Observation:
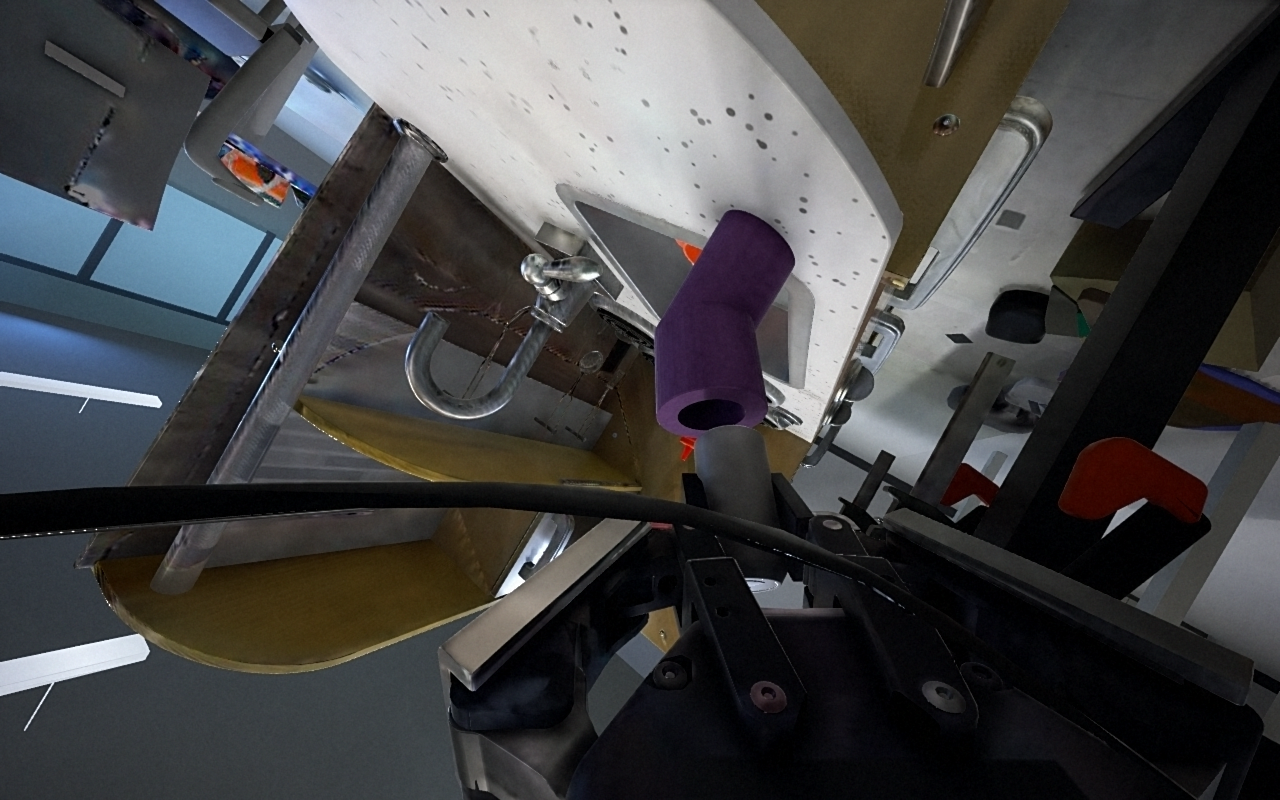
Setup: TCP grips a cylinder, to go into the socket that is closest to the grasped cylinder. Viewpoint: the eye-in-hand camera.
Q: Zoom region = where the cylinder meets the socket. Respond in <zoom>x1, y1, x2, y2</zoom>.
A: <zoom>560, 280, 880, 600</zoom>
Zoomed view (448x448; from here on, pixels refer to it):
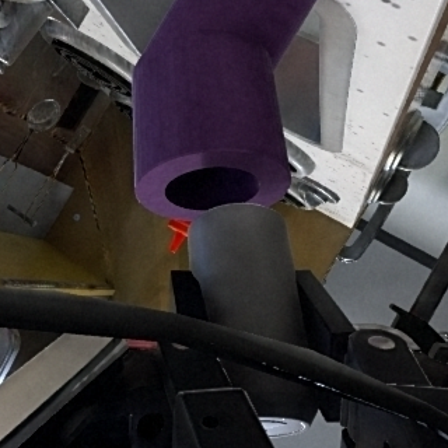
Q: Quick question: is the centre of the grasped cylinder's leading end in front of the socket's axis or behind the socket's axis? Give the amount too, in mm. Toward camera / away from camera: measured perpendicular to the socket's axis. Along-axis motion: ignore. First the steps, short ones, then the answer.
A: Leading end at (235, 224), socket at (212, 190)
Gap along the axis ≈ 13.4 mm
Pushed straight in, it lands at (230, 183)
Its miss has a component of 5.2 px toward the viewer
Scale that way ≈ 1.52 px/mm
Offset = 5.2 / 1.52 = 3.4 mm
Final answer: 3.4 mm in front
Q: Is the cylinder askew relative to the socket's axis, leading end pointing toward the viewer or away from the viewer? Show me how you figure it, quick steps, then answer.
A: If it were straight, the cylinder would be seen about 67° from end-on
It's seen about 60° from end-on
Its tail end leans 67 - 60 = 7° toward the viewer, so its leading end points away from the viewer
Final answer: away
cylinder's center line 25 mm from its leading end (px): (245, 308)
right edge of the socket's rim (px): (260, 185)
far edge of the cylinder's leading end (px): (237, 246)
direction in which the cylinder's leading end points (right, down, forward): [0.01, -0.81, 0.58]
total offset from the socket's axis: 6.7 mm
